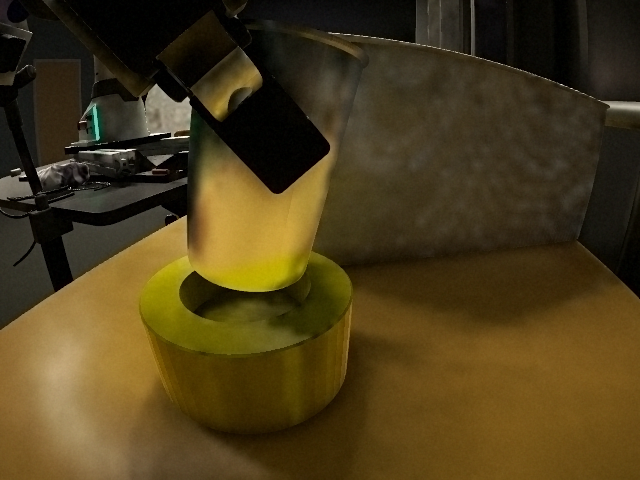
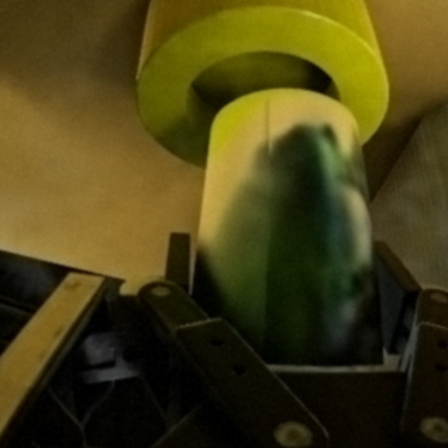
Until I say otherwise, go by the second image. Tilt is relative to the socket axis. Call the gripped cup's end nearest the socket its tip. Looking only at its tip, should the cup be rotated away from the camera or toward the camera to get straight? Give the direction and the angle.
Away from the camera, 10°
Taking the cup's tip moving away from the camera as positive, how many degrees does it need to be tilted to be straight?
10°
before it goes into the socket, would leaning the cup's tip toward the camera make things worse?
yes
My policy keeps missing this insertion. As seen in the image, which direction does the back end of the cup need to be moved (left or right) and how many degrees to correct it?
Right, 2 degrees
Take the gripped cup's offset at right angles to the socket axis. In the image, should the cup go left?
Yes
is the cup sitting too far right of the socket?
yes
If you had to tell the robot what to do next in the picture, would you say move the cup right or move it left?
I'd say move it left.
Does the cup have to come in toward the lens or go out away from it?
in
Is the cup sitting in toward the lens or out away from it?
out
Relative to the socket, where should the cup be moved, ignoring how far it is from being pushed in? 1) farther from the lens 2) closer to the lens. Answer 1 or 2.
2
